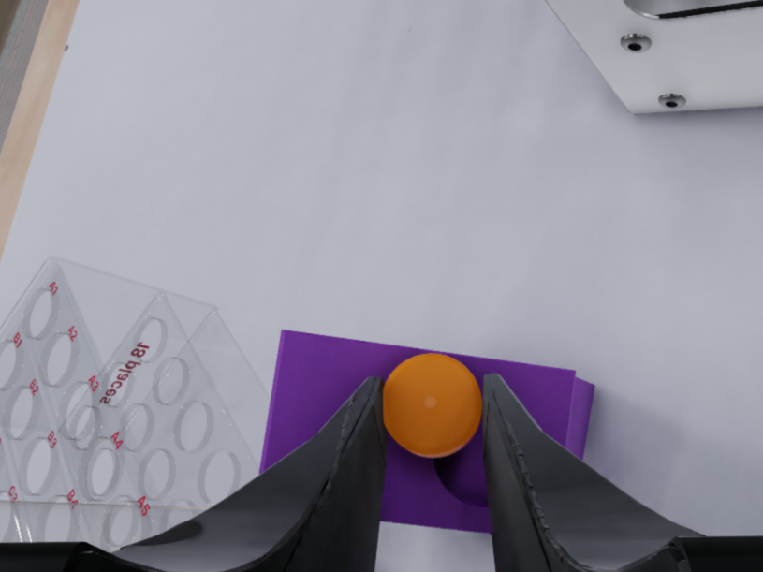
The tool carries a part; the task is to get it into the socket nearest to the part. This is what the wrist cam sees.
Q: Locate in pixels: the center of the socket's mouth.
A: (486,453)
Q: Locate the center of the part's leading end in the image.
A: (433,408)
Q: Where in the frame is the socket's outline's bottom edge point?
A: (486,507)
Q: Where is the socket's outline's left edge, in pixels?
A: (433,454)
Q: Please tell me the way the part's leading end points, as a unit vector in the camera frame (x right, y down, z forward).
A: [0.03, 0.25, 0.97]
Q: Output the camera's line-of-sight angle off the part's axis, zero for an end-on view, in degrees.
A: 7 degrees
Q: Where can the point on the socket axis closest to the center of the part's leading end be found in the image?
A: (489,455)
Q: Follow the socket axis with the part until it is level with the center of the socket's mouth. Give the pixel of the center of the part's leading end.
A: (432,407)
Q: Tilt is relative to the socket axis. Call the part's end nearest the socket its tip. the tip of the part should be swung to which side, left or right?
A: left
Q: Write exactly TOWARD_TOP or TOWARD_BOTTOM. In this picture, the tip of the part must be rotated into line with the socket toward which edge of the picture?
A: TOWARD_TOP
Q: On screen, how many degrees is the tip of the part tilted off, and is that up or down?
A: 11°, down
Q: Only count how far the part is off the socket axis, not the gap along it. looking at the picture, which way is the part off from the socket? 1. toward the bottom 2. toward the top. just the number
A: 2
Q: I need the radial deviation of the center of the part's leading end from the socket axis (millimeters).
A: 15.9 mm
